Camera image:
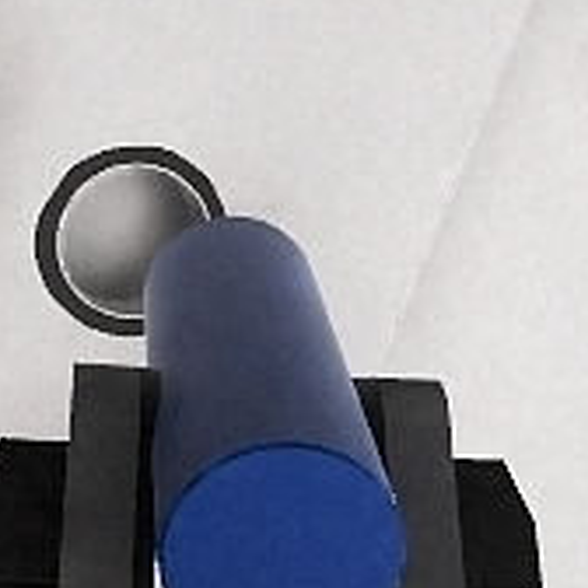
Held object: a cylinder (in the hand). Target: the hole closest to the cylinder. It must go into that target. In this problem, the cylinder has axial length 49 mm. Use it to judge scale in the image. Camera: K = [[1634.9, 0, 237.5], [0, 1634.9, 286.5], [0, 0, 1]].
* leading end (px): (230, 297)
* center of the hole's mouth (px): (135, 241)
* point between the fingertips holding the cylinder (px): (245, 500)
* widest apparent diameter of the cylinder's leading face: 173 px
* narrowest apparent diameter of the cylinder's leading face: 162 px
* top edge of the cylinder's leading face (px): (230, 214)
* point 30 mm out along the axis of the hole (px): (203, 294)
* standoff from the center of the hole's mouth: 32.6 mm
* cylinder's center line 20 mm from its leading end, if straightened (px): (296, 345)
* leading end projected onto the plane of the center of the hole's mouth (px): (151, 239)

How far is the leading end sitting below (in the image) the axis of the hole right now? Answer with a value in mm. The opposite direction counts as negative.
-0.1

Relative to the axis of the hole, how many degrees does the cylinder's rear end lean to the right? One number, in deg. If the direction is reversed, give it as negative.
-11

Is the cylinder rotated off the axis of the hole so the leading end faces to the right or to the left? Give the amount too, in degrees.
11 degrees right

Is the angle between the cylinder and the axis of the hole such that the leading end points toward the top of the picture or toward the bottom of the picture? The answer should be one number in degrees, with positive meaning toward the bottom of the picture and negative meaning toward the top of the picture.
-8

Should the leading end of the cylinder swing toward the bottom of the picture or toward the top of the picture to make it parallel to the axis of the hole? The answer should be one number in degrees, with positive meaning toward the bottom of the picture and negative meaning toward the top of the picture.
8
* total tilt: 14 degrees
